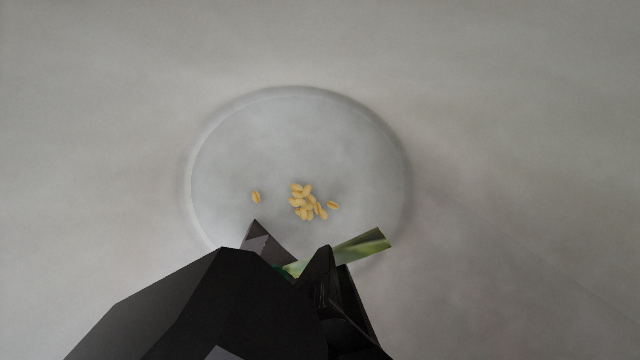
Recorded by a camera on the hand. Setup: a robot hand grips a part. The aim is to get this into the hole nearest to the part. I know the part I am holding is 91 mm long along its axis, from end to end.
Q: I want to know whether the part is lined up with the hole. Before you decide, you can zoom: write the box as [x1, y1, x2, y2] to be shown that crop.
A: [250, 220, 360, 330]
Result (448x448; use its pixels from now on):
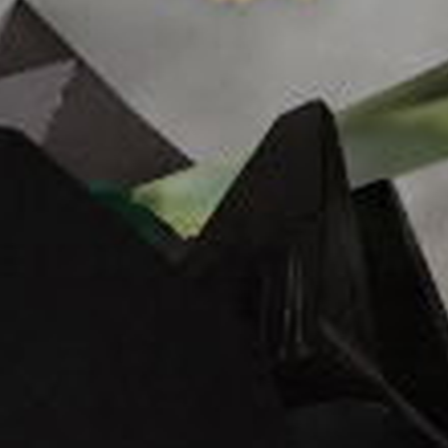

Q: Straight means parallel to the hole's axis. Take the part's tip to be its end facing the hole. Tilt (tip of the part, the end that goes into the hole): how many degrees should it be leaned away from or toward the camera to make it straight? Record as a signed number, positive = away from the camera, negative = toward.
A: 3°

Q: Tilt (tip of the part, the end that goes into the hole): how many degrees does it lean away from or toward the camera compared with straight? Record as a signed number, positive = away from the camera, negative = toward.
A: -3°

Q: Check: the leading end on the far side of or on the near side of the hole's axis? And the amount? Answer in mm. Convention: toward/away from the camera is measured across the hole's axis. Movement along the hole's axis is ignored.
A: 9.4 mm to the far side

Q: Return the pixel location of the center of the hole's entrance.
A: (123, 221)

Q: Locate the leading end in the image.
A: (157, 209)

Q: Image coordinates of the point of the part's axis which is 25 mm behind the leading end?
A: (251, 174)

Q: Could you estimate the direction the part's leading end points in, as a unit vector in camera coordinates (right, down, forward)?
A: [-0.83, 0.45, 0.32]

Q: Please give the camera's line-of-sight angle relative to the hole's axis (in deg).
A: 47

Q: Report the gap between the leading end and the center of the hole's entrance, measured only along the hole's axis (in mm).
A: 1.4

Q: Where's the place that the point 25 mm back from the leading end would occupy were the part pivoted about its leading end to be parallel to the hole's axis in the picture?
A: (251, 196)

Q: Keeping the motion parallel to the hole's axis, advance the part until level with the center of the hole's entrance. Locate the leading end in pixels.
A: (153, 210)
